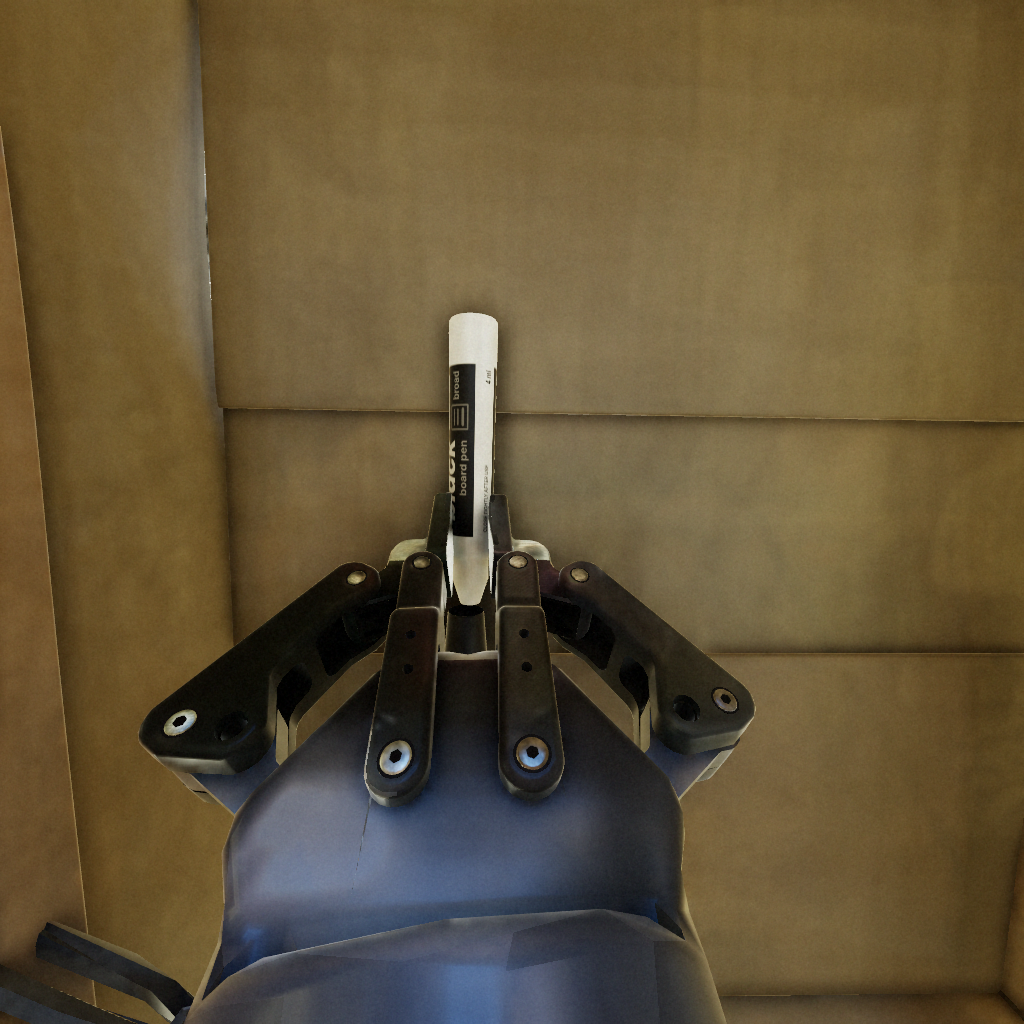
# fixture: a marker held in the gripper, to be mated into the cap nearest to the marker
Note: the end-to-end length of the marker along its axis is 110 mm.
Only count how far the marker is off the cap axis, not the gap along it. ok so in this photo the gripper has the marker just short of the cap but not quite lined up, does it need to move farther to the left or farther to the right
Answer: farther to the left
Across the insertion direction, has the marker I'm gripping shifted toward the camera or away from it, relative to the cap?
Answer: It has shifted toward the camera.
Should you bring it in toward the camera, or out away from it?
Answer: Out away from it
